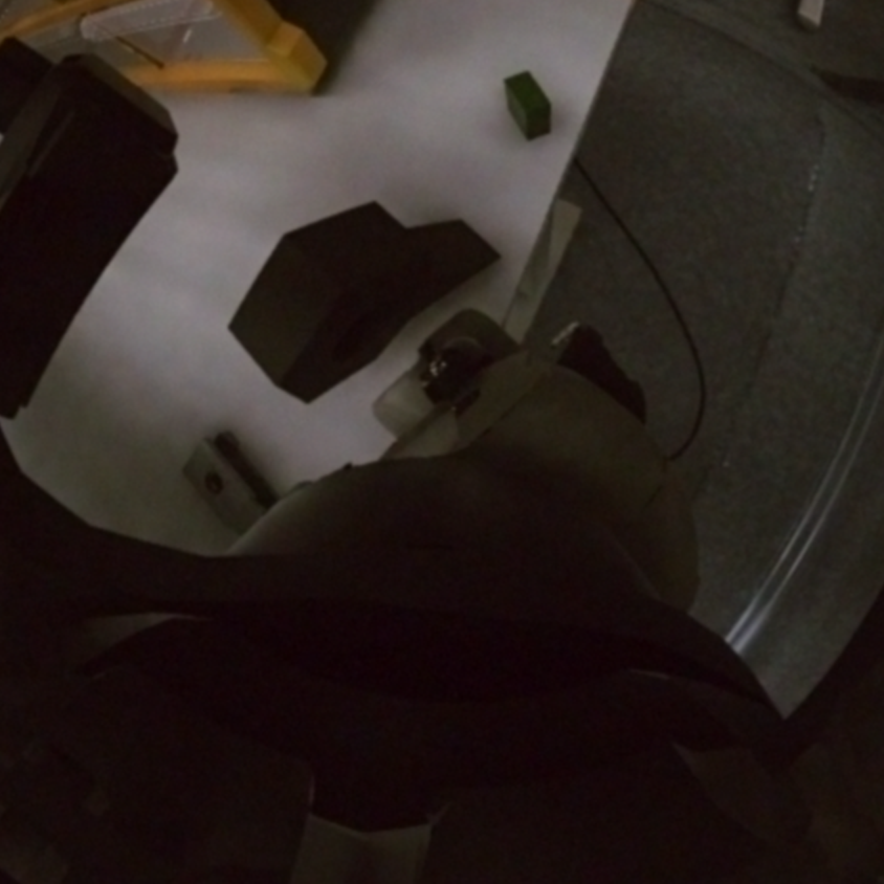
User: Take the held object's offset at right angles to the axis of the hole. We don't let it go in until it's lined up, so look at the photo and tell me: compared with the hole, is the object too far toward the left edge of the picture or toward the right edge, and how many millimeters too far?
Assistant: Toward the left edge, 2 mm

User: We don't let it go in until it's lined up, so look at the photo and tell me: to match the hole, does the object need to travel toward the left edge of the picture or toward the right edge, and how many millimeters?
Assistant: Toward the right edge, 2 mm

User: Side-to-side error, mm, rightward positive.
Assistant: -2 mm

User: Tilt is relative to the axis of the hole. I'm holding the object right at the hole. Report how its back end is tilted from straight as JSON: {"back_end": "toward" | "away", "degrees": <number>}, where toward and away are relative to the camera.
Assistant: {"back_end": "away", "degrees": 13}

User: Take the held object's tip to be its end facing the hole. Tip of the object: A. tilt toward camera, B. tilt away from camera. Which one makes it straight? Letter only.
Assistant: B

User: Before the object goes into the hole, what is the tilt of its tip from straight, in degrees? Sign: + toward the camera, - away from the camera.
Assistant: +13°
